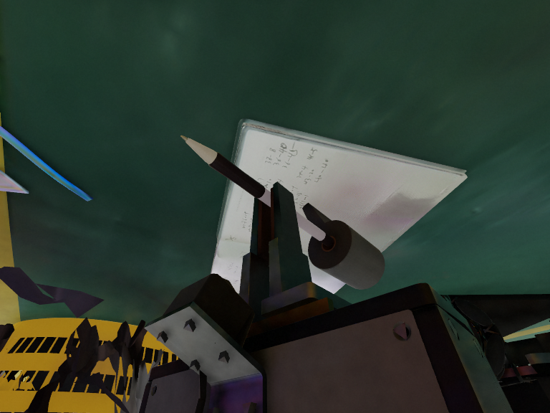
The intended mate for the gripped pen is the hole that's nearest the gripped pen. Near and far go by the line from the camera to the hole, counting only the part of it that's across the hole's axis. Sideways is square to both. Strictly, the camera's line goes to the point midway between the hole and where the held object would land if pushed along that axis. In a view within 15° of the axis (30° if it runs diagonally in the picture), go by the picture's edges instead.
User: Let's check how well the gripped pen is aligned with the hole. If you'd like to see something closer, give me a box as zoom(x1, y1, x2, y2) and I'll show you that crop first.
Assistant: zoom(270, 190, 370, 290)
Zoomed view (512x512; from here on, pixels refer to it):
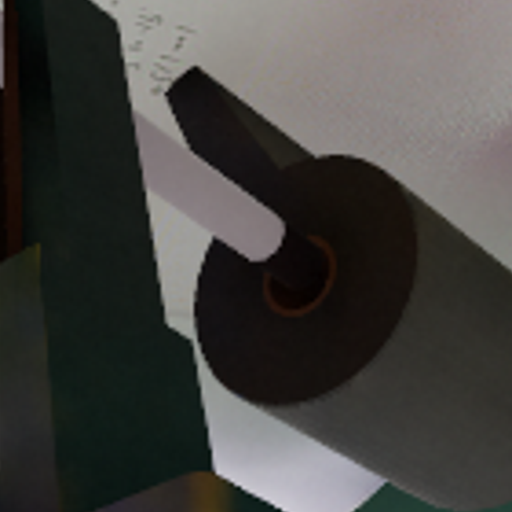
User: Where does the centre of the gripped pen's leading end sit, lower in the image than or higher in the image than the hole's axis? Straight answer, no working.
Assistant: higher
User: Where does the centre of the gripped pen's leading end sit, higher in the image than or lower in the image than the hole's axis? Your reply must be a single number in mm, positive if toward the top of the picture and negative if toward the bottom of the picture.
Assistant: 1.5
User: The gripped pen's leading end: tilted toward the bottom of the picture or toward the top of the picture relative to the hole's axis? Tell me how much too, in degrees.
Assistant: down, 1 degree
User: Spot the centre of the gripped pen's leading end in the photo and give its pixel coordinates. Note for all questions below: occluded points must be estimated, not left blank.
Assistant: (304, 267)
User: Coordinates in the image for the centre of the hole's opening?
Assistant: (298, 275)
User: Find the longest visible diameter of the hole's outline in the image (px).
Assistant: 73 px
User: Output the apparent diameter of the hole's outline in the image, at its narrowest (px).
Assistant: 55 px
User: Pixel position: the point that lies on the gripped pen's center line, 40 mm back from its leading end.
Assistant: (149, 156)
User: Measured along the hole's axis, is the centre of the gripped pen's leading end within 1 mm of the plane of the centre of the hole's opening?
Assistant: yes
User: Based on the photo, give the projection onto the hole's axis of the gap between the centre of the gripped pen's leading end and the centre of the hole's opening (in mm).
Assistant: 0.2 mm
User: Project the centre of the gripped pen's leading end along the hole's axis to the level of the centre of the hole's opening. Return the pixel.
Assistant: (305, 268)
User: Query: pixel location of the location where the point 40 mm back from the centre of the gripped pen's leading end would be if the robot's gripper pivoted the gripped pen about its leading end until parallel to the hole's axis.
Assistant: (143, 158)
